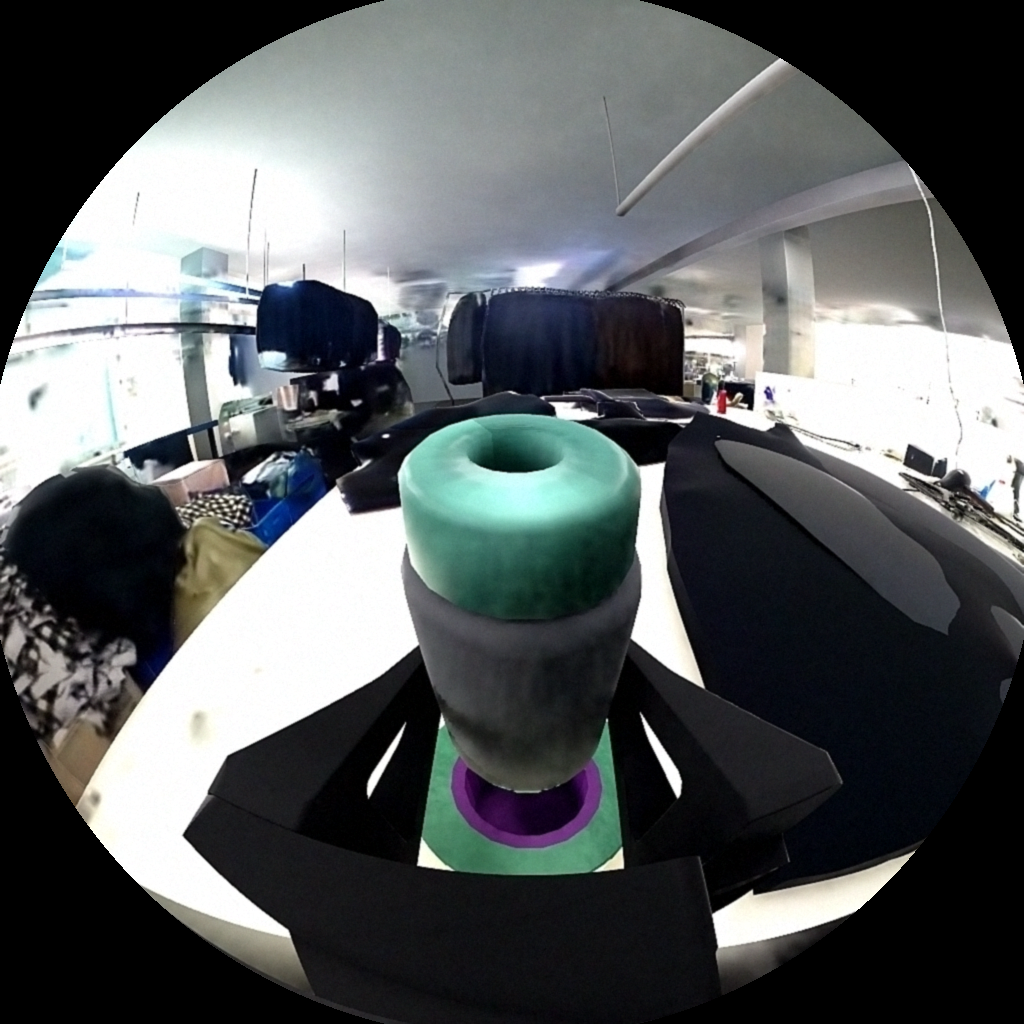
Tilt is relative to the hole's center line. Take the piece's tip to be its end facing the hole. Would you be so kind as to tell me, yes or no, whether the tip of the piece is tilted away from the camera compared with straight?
Yes

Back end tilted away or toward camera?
toward

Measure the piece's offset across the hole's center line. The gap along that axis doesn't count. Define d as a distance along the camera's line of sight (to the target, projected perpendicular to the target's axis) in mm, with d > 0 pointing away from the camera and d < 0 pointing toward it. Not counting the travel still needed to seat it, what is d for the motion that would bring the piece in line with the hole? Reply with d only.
-5.3
